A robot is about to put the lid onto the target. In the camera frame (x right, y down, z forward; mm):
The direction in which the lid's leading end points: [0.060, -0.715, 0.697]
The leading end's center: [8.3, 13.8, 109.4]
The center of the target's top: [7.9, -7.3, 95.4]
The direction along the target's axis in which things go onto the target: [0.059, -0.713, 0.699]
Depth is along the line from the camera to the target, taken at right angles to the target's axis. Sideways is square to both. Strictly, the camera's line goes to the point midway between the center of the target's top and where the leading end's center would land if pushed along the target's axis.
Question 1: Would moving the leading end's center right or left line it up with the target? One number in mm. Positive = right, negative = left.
1

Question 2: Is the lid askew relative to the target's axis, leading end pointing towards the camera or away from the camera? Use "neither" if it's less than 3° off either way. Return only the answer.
neither

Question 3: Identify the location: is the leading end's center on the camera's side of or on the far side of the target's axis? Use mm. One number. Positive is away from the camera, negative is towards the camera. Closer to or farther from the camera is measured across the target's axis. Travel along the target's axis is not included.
25
